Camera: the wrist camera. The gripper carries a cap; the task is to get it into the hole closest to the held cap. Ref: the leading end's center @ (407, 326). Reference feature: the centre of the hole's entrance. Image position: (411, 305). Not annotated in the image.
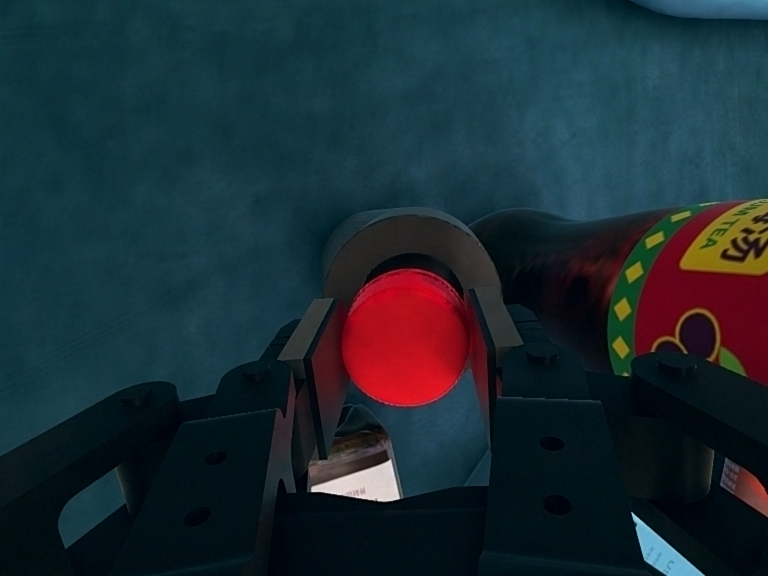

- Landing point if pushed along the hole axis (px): (410, 306)
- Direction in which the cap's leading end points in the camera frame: [0.06, -0.26, 0.96]
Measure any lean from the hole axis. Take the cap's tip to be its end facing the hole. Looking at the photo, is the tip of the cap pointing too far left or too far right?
It's pointing too far left.
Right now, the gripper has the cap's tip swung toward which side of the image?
Left
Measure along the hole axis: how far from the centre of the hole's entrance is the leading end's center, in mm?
Hard to tell from nearly end-on: roughly 10 to 26 mm. A look from the side would settle it.
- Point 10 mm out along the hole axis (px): (409, 314)
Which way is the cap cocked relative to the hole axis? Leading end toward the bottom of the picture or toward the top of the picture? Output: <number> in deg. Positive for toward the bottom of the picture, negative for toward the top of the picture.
-2
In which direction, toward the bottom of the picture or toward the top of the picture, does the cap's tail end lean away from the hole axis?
Down
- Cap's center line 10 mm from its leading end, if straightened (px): (405, 339)
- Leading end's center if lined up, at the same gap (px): (407, 325)
